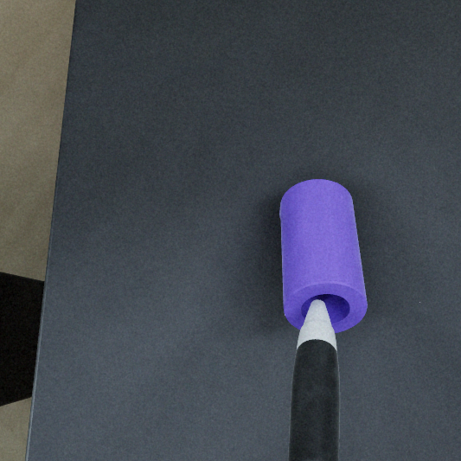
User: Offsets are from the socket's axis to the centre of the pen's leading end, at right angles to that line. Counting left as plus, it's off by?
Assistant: 2 mm

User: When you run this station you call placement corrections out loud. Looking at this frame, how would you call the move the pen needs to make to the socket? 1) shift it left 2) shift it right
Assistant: 2

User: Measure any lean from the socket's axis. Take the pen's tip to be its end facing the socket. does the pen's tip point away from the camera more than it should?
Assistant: yes

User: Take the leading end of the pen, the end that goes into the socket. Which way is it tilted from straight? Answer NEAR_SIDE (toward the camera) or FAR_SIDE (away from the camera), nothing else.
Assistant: FAR_SIDE

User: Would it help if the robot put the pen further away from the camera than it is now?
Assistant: Yes

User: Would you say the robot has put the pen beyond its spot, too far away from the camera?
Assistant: No

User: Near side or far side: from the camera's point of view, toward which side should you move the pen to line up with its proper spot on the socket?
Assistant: Far side

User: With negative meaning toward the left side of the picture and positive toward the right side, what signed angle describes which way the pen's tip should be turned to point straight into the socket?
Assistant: -4.1°
